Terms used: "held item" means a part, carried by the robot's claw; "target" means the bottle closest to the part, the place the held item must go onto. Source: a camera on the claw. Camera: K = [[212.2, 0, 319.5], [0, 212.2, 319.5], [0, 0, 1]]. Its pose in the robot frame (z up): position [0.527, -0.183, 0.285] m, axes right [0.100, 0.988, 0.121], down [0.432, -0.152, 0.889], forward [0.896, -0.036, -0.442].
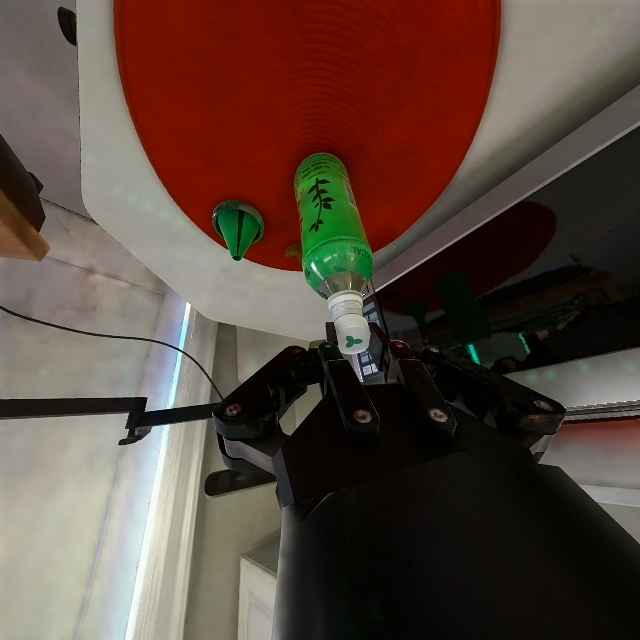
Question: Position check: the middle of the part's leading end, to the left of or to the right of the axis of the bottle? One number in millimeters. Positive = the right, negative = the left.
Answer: -0.1

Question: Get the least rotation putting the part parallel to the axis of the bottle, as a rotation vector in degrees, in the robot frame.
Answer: [-2, 26, 0]

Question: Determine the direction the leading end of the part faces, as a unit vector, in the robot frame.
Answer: [0.44, 0.04, -0.89]

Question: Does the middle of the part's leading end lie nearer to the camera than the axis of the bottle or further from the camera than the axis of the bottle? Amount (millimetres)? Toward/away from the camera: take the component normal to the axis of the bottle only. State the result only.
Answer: nearer, 1.8 mm

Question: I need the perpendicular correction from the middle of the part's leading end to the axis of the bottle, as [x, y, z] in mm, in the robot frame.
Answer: [1.8, 0.3, 0.0]

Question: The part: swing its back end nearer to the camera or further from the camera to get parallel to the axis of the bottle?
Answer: further

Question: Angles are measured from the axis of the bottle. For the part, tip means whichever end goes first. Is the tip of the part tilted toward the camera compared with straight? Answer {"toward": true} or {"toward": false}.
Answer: {"toward": false}

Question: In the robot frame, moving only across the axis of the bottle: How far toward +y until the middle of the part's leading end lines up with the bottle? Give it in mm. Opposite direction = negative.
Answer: 0.3

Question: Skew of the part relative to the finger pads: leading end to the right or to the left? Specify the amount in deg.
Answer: 0 degrees
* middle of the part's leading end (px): (349, 328)
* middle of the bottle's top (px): (348, 320)
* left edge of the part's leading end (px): (332, 331)
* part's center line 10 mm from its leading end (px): (351, 336)
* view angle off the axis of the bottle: 65 degrees
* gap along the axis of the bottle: 8.2 mm
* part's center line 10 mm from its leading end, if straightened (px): (352, 339)
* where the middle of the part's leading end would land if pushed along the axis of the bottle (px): (348, 319)
